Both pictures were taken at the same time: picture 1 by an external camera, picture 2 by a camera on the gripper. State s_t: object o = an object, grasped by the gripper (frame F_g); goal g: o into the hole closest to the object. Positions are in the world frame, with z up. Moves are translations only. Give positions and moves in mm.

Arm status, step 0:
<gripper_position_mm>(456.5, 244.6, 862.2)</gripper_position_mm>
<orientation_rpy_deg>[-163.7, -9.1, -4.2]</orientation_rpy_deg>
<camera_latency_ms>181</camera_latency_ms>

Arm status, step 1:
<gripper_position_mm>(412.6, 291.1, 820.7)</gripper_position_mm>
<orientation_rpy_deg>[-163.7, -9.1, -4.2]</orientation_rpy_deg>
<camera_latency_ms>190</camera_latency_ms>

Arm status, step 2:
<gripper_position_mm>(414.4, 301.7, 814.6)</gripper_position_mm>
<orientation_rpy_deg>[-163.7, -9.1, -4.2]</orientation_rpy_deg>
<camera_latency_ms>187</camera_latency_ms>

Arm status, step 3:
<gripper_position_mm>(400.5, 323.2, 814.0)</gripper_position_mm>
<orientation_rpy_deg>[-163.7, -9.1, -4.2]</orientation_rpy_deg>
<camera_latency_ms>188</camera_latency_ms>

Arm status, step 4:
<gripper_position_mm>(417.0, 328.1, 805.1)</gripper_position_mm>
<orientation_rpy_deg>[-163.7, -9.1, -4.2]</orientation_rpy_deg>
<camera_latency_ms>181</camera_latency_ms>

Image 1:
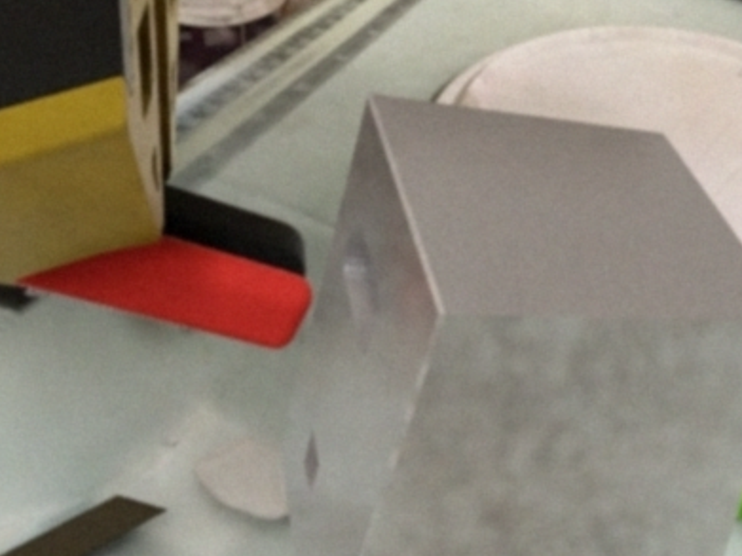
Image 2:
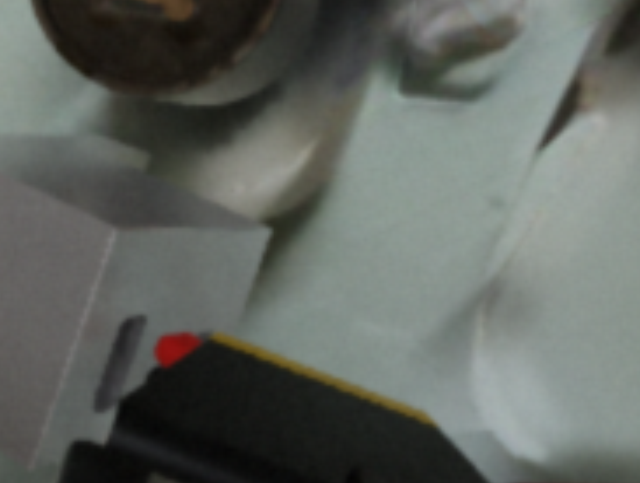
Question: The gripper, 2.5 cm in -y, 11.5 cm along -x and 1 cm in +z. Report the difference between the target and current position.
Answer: (-115.0, -25.0, 10.0)
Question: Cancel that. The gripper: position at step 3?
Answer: (400.5, 323.2, 814.0)
